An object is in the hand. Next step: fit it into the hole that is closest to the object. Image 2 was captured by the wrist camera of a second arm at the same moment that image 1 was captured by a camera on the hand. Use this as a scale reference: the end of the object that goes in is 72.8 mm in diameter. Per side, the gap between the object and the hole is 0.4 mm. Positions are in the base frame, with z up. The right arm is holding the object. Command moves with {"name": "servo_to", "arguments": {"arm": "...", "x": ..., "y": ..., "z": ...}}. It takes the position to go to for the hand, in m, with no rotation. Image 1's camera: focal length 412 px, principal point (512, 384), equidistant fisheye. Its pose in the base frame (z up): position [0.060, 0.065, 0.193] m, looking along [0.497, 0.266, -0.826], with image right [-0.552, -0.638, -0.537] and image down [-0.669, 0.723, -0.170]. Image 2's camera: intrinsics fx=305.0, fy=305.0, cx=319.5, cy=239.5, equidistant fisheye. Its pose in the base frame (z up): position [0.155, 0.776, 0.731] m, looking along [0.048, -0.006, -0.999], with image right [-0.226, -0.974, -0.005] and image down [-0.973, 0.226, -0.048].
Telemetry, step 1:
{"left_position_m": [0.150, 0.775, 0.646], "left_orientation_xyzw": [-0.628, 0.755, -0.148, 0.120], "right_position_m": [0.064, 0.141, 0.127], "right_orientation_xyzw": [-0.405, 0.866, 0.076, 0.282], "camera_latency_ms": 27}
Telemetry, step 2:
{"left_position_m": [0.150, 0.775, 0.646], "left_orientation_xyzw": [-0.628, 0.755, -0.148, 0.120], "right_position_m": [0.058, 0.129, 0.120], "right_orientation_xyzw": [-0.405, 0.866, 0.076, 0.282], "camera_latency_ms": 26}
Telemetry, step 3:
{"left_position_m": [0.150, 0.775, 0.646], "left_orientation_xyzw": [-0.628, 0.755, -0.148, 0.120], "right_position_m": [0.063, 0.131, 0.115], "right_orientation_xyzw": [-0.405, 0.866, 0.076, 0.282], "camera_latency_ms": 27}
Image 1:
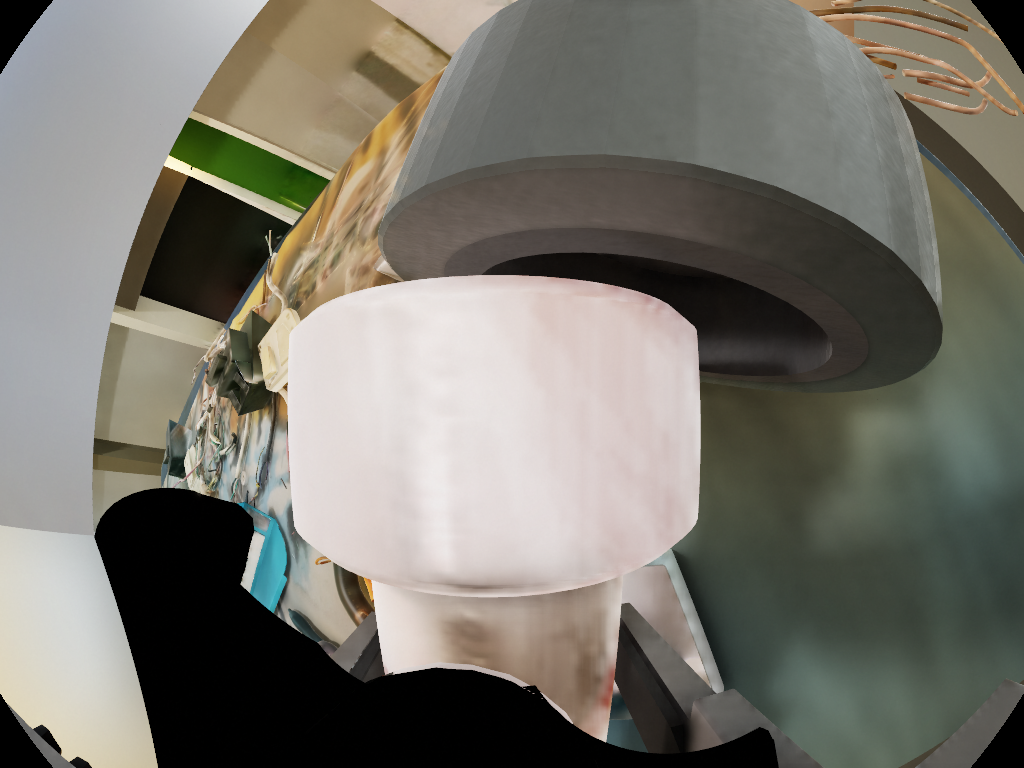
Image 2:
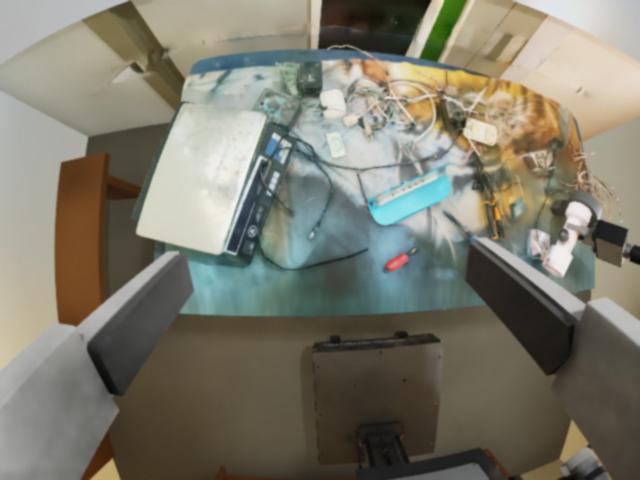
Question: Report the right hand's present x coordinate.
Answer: 0.063 m
